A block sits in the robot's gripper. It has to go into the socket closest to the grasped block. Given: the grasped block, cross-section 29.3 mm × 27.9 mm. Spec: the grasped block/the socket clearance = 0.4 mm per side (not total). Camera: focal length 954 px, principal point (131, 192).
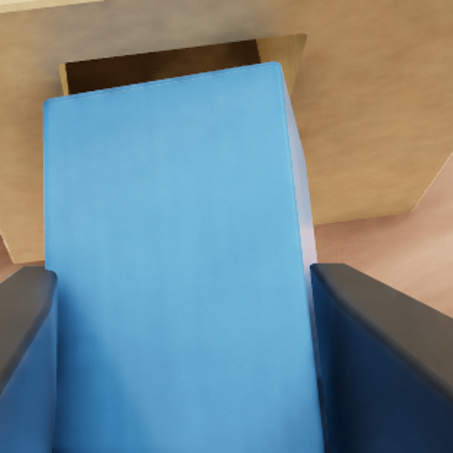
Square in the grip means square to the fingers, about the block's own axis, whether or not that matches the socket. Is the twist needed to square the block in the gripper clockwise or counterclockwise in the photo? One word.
clockwise
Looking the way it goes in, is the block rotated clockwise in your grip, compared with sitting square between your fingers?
No
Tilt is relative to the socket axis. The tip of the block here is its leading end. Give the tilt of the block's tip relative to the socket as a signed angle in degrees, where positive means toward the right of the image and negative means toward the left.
+4.9°
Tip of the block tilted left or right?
Right
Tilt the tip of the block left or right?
Left
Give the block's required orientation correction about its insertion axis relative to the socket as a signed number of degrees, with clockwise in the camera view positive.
13.9°
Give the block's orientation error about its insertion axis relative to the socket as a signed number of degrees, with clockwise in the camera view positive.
-13.9°
